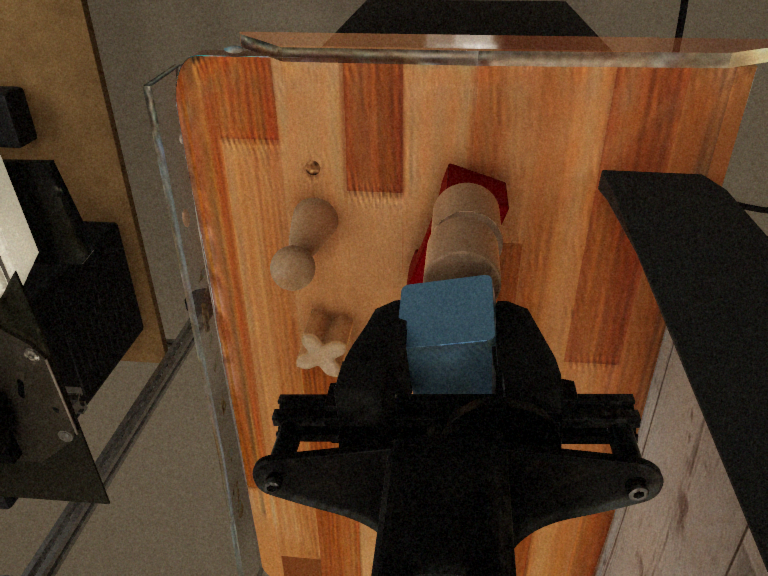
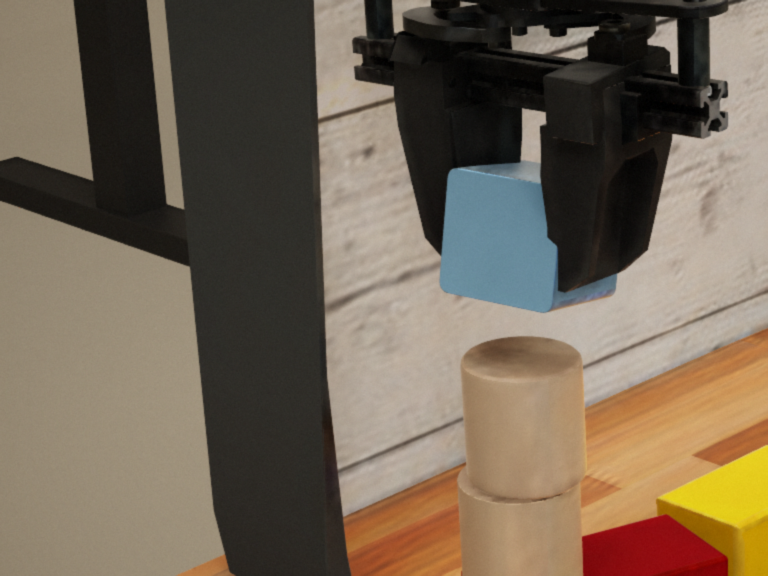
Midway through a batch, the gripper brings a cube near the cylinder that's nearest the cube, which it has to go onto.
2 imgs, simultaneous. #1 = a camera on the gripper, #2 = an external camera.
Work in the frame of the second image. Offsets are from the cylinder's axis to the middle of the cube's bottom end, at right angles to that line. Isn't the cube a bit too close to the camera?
Yes

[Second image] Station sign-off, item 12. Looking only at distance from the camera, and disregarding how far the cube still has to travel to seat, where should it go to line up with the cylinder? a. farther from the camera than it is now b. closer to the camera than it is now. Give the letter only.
a

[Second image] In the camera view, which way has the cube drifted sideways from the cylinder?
To the right

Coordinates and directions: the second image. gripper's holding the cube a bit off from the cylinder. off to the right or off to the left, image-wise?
to the right

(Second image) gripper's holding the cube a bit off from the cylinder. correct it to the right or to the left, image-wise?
to the left

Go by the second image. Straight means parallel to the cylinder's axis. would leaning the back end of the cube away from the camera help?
no

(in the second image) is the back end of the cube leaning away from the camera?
yes

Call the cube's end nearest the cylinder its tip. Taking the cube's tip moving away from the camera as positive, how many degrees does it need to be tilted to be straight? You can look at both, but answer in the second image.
9.0°

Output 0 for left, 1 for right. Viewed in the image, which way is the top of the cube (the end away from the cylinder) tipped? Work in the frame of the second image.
1
